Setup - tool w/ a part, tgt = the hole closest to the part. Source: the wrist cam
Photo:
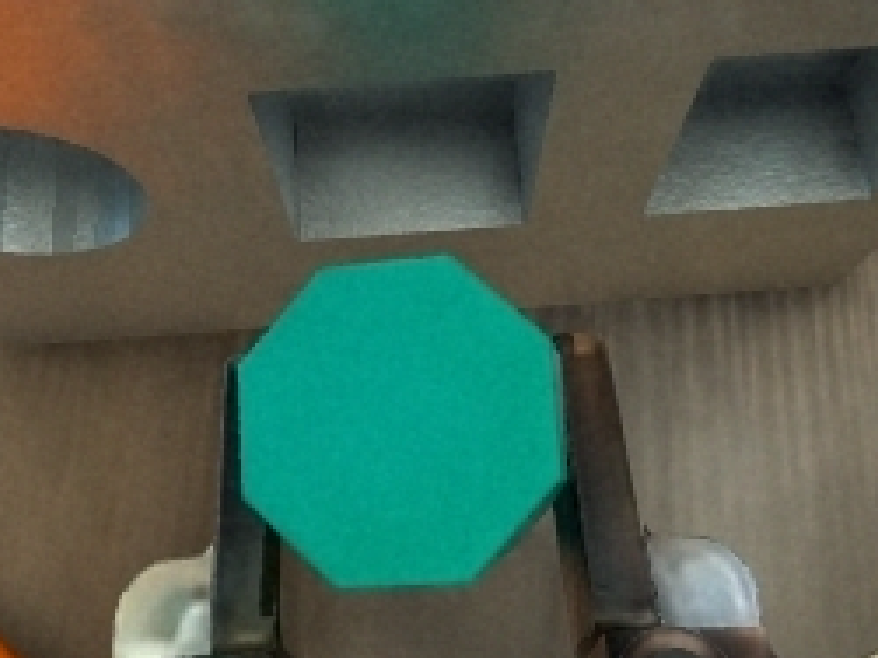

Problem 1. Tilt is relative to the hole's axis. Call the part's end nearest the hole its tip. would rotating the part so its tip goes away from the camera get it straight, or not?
yes

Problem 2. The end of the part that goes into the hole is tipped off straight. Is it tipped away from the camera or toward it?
toward

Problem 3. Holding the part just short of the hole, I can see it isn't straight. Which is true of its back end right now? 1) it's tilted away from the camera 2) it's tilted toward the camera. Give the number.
1
